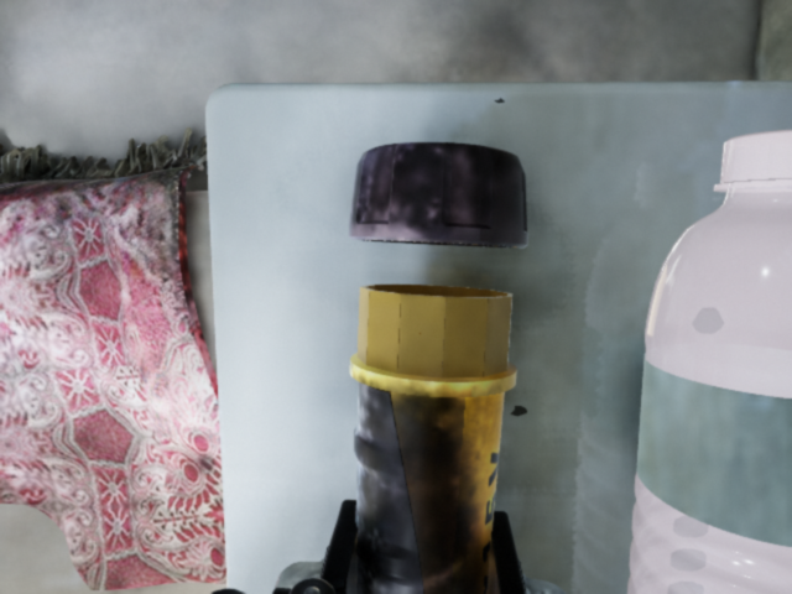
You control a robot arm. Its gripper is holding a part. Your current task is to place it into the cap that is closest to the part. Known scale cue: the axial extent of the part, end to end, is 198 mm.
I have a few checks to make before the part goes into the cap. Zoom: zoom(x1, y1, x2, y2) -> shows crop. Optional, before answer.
zoom(200, 114, 680, 594)
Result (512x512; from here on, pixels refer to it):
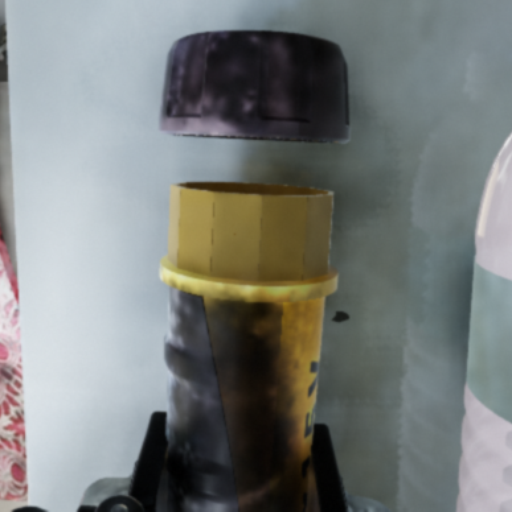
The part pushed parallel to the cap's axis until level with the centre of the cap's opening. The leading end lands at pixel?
(255, 138)
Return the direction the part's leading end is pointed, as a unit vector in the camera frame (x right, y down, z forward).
[0.05, -0.99, -0.09]
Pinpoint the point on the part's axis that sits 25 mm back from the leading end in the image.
(247, 275)
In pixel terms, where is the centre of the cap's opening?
(252, 138)
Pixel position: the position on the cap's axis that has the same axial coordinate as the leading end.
(250, 188)
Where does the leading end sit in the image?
(252, 187)
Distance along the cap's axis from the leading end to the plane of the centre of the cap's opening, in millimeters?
13.8 mm
